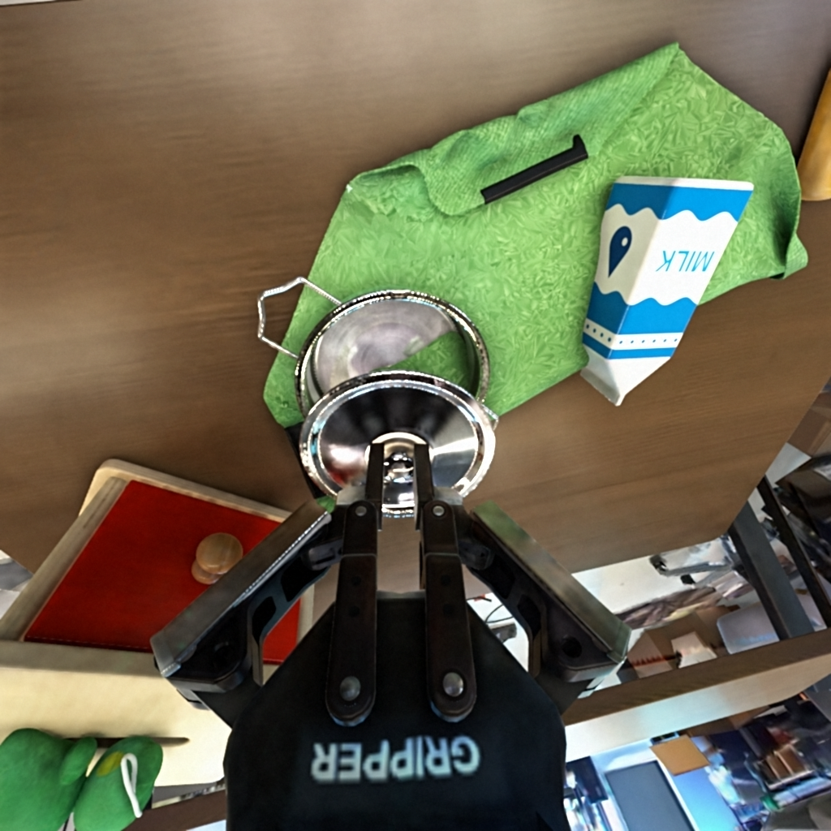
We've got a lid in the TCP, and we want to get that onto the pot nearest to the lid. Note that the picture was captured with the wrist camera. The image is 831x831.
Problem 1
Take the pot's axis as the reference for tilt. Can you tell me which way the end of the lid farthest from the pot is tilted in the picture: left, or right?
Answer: Left

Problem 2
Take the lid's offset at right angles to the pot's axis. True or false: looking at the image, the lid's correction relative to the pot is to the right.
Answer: True

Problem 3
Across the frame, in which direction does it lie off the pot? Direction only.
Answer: left

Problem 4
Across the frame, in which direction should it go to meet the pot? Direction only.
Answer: right

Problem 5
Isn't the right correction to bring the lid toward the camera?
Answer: Yes

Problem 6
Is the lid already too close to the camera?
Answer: No

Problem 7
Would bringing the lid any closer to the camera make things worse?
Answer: No
